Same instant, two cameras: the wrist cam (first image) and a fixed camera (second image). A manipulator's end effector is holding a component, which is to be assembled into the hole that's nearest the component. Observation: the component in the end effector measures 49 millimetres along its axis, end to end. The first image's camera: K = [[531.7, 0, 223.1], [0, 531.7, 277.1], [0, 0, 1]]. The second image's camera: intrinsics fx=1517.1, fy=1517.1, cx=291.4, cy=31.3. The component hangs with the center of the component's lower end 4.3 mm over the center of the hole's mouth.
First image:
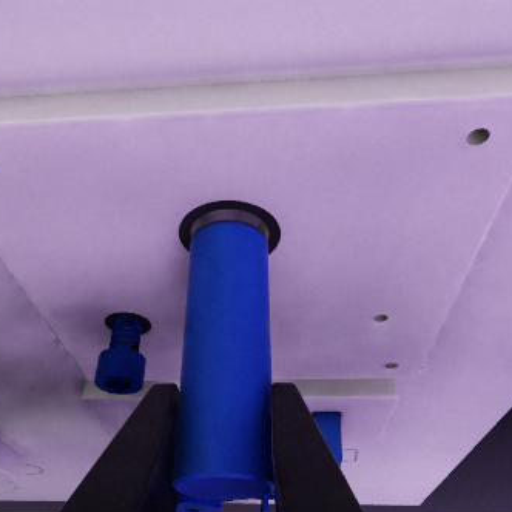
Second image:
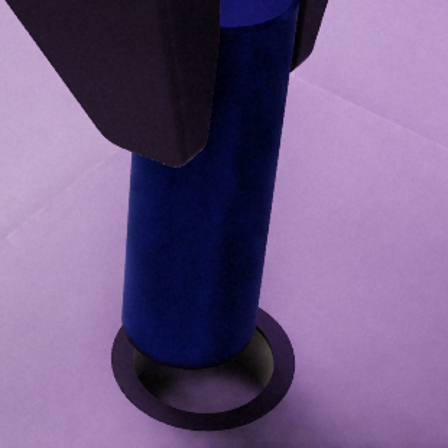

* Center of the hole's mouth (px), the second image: (203, 357)
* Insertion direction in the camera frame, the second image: [-0.10, 0.81, 0.58]
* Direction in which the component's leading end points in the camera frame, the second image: [-0.11, 0.81, 0.58]
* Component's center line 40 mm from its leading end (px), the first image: (224, 431)
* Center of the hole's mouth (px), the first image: (229, 235)
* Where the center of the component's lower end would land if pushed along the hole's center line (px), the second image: (186, 345)
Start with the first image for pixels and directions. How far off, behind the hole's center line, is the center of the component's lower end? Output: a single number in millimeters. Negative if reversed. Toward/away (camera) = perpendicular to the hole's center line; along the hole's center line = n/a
-2.8
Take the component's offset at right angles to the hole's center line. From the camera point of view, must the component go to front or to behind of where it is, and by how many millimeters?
To behind, 2.8 mm
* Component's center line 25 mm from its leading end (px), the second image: (204, 163)
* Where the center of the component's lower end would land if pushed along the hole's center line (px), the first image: (229, 227)
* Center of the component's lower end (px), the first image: (229, 243)
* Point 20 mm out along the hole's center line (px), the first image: (227, 314)
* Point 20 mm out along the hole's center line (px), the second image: (215, 236)
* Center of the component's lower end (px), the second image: (188, 321)
